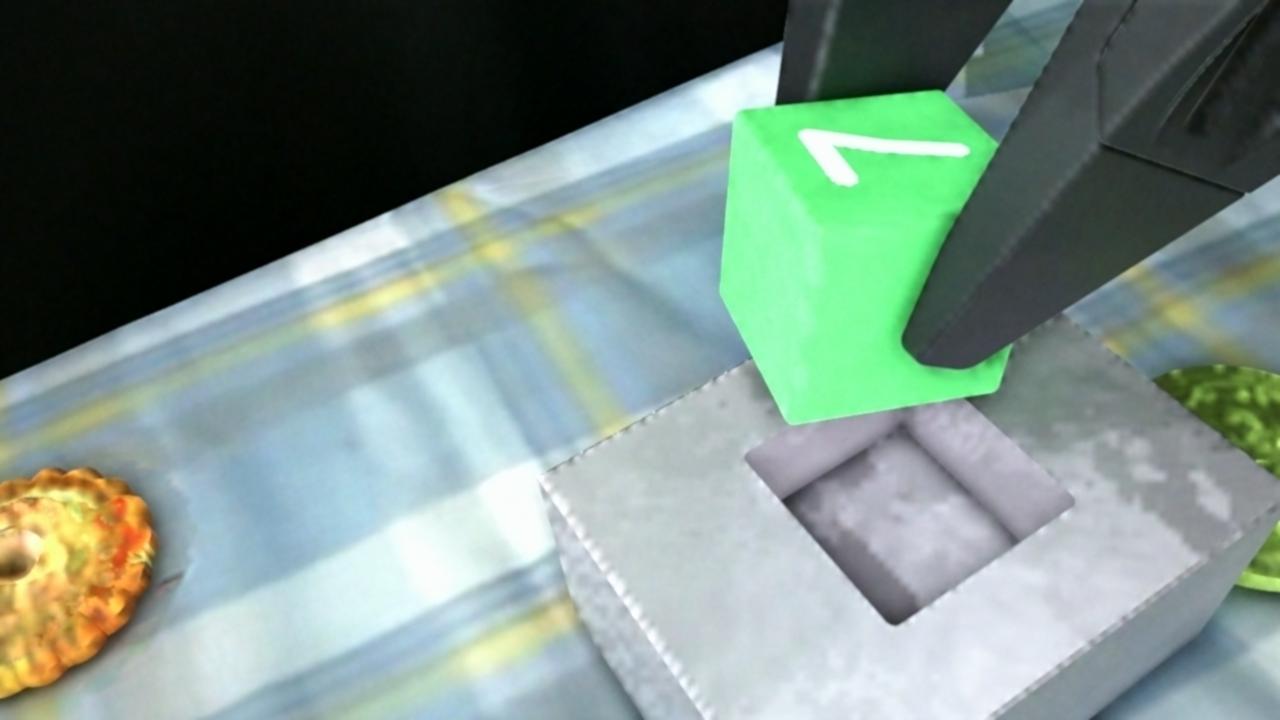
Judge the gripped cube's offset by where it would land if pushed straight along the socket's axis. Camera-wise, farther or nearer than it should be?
Farther
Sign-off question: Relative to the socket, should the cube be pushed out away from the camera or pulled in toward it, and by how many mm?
In toward the camera, 15.9 mm
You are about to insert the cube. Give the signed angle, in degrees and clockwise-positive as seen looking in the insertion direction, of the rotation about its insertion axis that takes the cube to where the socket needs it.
-17.8°
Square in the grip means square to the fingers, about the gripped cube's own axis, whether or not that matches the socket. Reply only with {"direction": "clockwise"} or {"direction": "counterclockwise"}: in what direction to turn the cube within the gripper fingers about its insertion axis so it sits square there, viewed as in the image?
{"direction": "counterclockwise"}
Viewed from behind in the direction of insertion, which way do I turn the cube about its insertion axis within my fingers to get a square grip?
Anticlockwise
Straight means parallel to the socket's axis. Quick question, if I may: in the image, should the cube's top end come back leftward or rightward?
It should come back 3.2° leftward.
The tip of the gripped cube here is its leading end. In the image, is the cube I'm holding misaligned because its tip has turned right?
No
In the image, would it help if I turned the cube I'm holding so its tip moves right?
Yes
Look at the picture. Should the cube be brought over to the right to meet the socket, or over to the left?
right
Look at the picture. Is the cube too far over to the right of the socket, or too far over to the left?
left
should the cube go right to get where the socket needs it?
yes
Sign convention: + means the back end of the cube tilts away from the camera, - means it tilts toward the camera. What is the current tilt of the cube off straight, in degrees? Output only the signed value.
+11.3
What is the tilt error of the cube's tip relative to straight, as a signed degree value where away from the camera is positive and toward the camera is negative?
-11.3°
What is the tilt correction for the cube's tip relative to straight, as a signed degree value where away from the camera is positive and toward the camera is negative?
+11.3°
